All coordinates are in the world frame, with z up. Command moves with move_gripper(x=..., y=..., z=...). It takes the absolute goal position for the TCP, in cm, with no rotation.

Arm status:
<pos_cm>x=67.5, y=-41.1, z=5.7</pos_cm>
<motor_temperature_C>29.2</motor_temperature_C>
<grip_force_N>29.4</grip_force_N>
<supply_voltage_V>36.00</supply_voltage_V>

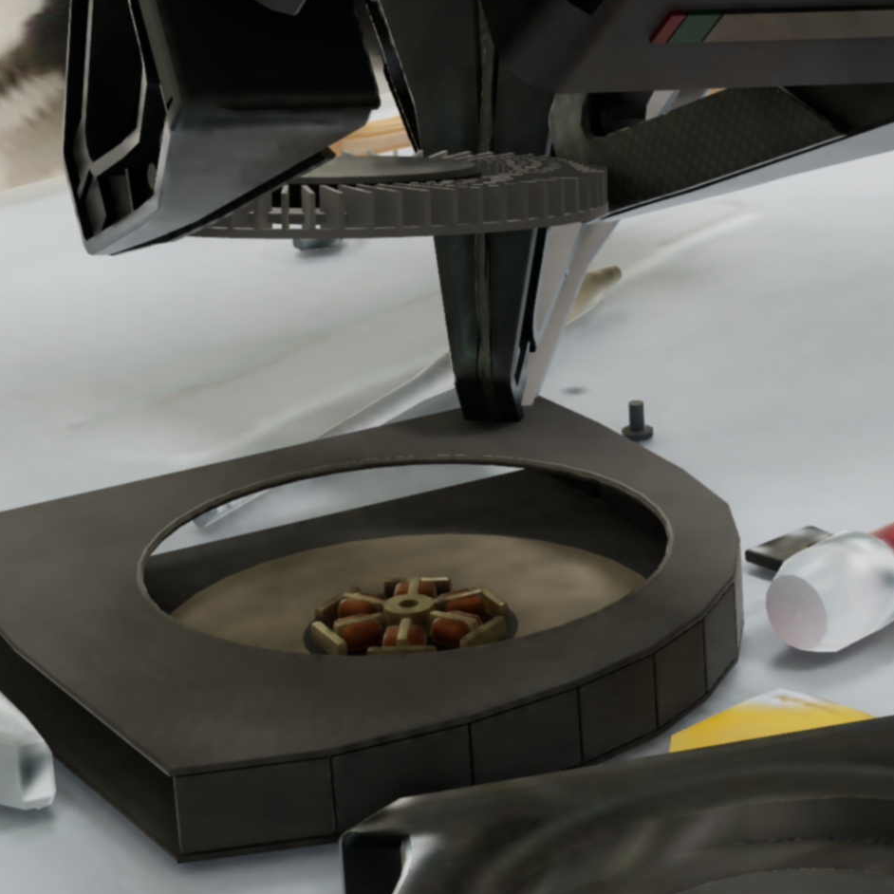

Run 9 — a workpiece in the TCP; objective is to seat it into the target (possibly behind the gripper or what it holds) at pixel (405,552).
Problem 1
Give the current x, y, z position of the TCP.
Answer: x=67.5, y=-41.1, z=5.7
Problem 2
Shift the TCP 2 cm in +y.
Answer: move_gripper(x=67.5, y=-39.1, z=5.7)
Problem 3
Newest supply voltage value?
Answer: 36.00 V
